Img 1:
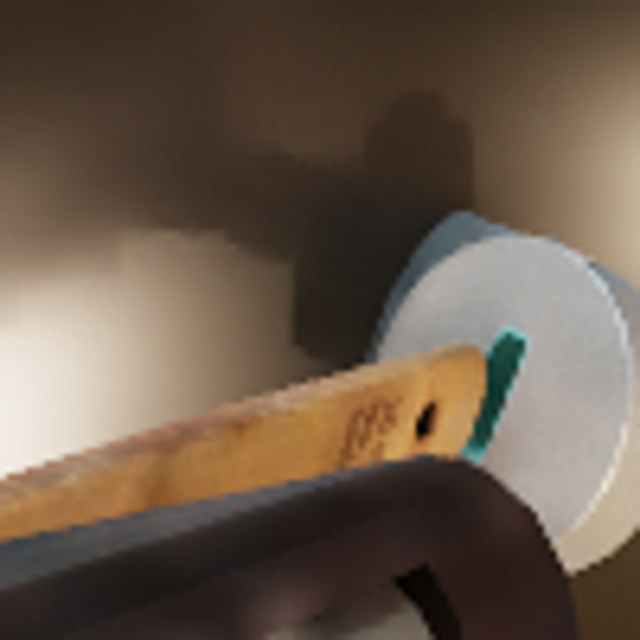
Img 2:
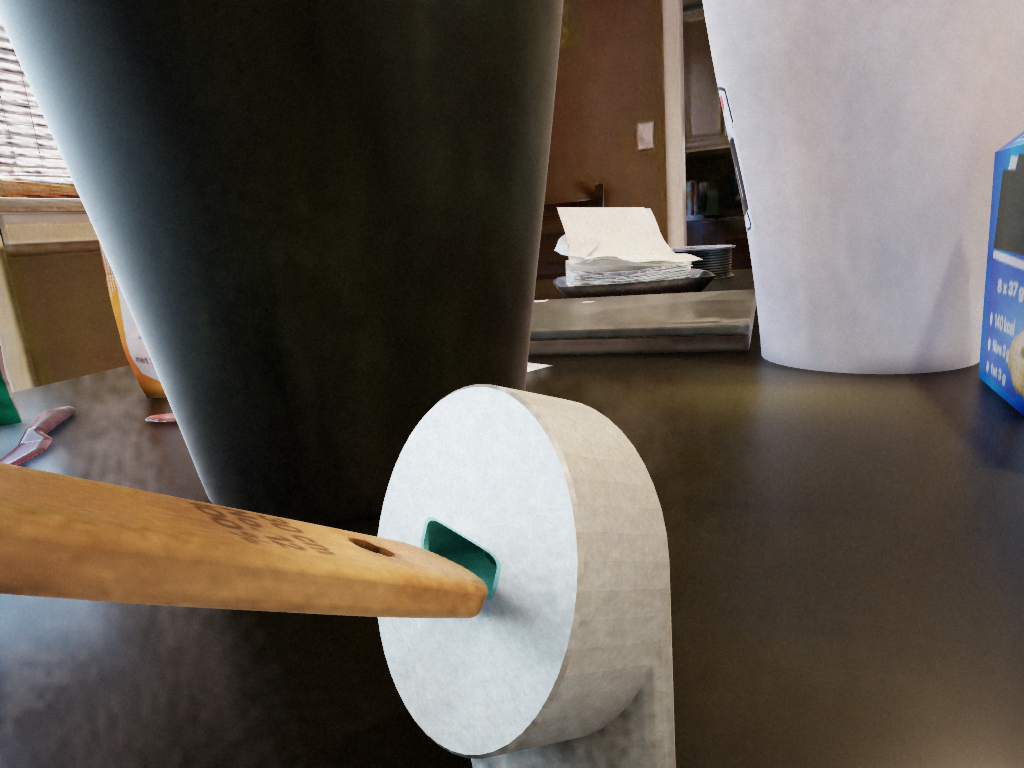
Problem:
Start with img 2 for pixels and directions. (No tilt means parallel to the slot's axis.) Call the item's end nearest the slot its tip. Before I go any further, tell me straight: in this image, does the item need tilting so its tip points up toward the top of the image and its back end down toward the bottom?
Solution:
Yes
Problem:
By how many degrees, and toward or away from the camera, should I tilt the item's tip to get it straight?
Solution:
19 degrees, toward the camera.
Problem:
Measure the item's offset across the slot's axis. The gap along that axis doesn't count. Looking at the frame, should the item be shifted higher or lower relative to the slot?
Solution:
Higher
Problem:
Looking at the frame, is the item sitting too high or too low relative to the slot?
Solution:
Too low
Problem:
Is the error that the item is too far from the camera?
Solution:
No
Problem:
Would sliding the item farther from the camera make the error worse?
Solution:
No
